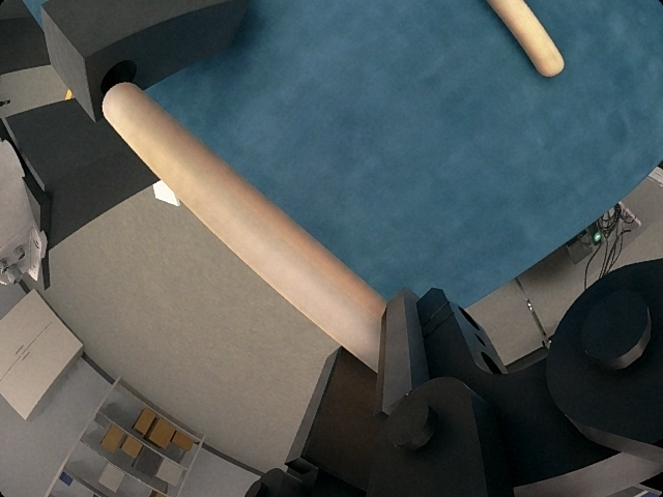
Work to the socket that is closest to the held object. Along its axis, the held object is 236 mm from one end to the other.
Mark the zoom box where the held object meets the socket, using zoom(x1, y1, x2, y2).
zoom(30, 60, 200, 230)
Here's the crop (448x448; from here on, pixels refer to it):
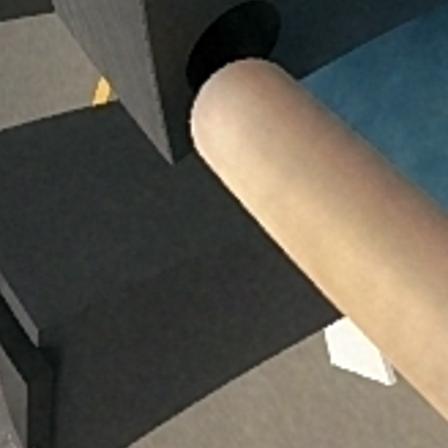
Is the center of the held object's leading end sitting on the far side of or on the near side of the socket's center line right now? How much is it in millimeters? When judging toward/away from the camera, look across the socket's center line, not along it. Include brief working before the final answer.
Leading end at [229, 99], socket at [234, 49]
Gap along the axis ≈ 5.9 mm
Pushed straight in, it lands at [208, 75]
Its miss has a component of 0.3 px to the far side
Scale that way ≈ 4.17 px/mm
Offset = 0.3 / 4.17 = 0.1 mm
Answer: 0.1 mm to the far side
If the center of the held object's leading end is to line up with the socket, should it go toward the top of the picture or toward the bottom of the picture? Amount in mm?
4.8 mm up
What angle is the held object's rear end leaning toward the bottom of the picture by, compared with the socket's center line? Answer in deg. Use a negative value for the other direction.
-1
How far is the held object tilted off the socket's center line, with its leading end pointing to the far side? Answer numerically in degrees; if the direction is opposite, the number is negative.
16
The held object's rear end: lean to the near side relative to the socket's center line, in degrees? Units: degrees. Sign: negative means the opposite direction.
16
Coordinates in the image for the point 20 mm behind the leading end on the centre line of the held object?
[295, 168]
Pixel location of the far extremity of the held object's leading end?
[251, 122]
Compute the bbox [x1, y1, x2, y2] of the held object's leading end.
[188, 56, 268, 141]
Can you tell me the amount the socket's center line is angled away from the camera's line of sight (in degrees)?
51
